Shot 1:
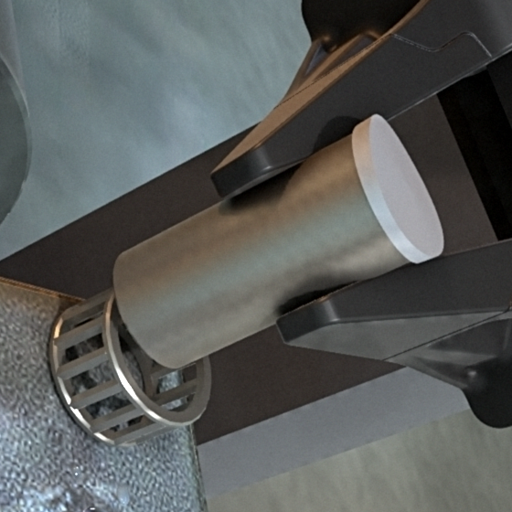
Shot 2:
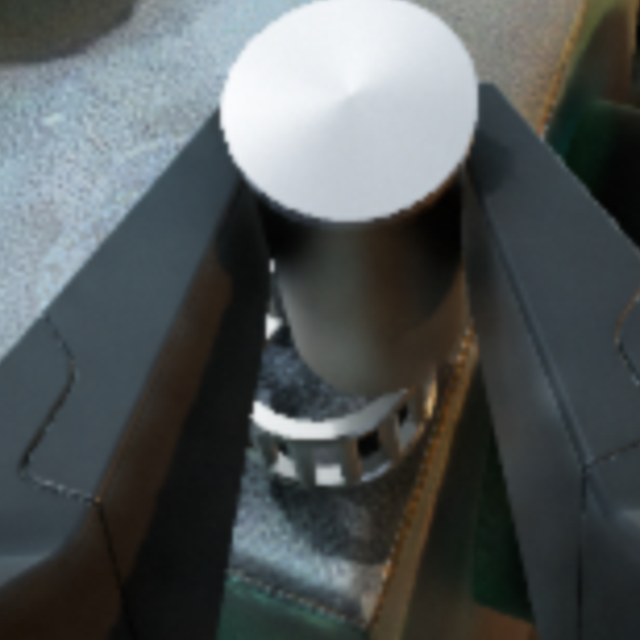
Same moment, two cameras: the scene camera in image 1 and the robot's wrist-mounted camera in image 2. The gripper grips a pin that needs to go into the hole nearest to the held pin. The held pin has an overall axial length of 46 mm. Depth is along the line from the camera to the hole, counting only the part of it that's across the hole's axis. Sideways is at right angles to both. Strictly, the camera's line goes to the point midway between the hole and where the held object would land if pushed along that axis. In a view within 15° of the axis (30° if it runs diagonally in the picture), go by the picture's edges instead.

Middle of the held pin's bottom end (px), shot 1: [150, 310]
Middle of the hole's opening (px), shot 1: [162, 351]
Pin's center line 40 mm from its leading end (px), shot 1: [371, 202]
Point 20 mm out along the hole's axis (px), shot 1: [261, 307]
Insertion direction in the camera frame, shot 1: [-0.80, 0.27, 0.53]
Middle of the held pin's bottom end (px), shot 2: [377, 307]
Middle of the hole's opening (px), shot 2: [322, 331]
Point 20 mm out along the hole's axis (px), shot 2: [301, 234]
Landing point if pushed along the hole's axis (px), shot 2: [378, 315]
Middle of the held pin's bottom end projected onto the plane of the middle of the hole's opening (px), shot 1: [141, 315]

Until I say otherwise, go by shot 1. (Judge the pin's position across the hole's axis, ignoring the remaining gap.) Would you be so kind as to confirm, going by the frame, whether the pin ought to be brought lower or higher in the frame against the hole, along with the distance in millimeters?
Lower, 6.5 mm

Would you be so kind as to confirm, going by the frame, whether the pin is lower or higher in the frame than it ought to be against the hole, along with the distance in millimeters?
Higher, 6.5 mm

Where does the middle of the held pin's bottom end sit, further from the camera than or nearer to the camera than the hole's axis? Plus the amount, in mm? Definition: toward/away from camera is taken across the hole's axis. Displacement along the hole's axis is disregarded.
Nearer, 1.1 mm

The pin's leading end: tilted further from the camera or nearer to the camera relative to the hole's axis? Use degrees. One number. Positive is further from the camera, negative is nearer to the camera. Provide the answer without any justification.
-7

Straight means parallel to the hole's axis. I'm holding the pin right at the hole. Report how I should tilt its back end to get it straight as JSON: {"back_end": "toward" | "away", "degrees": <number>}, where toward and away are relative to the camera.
{"back_end": "toward", "degrees": 7}
